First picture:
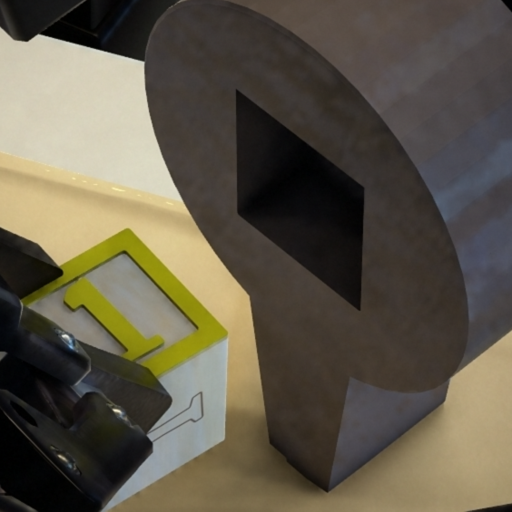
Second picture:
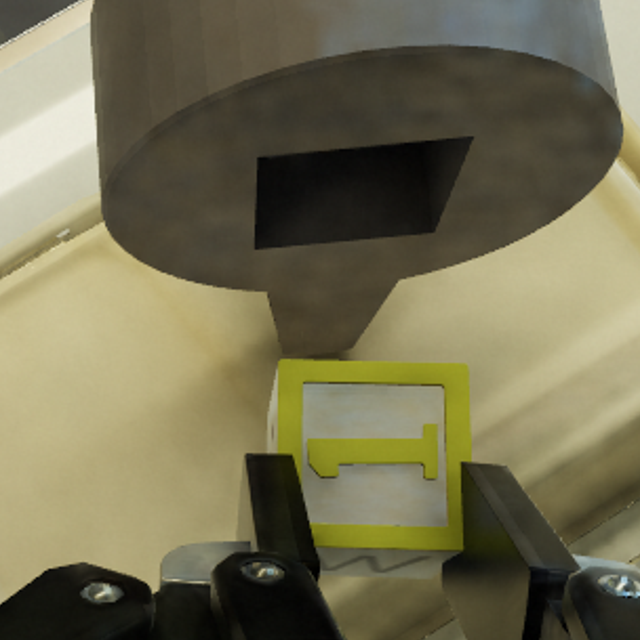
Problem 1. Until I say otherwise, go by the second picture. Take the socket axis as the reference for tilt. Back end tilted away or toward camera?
toward
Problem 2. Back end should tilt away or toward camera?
away
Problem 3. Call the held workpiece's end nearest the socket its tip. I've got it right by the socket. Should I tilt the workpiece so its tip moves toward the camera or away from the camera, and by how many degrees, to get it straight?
Tip toward the camera, 2°
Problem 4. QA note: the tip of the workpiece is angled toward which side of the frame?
Right
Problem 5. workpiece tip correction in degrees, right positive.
-6
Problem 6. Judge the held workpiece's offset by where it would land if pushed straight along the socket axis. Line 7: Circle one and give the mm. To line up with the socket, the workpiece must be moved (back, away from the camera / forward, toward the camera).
Forward, toward the camera, 13.1 mm
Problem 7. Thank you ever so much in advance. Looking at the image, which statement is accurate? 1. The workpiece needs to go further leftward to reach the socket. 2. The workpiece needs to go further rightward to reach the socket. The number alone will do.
2
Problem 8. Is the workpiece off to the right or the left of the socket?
It's off to the left.
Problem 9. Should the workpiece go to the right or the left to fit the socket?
It should go to the right.
